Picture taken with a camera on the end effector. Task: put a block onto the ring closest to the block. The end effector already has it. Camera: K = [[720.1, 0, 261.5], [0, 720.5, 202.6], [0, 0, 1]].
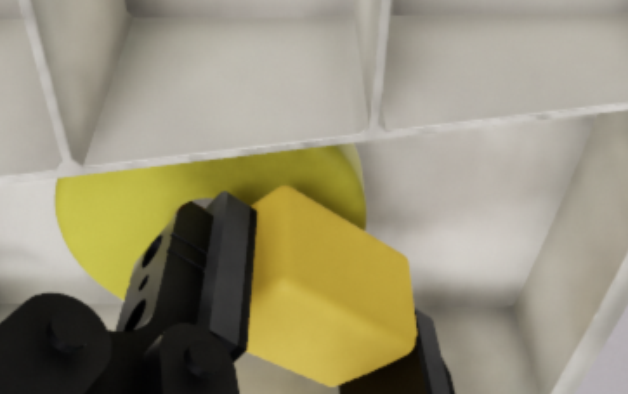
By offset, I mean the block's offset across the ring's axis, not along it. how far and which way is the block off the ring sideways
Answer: 20.5 mm right
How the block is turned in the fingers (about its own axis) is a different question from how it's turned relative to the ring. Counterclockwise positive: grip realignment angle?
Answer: +6°
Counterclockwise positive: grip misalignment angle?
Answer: -6°
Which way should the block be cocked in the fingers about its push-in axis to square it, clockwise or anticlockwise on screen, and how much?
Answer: anticlockwise, 6°
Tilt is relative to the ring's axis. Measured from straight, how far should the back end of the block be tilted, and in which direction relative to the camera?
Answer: 10°, toward the camera
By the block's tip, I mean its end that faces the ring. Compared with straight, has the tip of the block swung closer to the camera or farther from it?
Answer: closer
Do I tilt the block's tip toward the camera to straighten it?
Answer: No.
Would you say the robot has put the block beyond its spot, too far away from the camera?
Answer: No
